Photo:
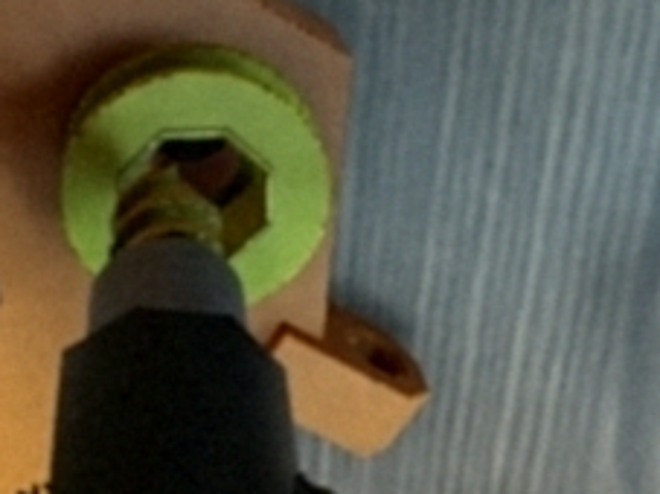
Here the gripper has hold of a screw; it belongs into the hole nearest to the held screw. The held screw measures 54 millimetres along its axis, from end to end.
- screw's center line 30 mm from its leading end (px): (169, 409)
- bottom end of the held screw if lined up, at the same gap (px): (200, 248)
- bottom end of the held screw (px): (164, 205)
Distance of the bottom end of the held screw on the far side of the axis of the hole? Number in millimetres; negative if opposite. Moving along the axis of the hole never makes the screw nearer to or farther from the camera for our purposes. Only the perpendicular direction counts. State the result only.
-5.9
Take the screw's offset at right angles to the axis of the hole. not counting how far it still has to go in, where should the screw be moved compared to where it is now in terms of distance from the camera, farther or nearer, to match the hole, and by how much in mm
farther, 5.9 mm
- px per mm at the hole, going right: 8.0
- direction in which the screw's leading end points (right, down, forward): [-0.03, -0.52, 0.85]
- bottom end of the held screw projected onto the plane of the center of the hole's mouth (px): (162, 160)
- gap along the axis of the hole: 12.0 mm
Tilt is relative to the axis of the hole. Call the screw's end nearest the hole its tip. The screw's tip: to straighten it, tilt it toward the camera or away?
Away, by 11°.
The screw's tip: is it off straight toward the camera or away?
Toward, by 11°.
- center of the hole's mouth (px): (195, 201)
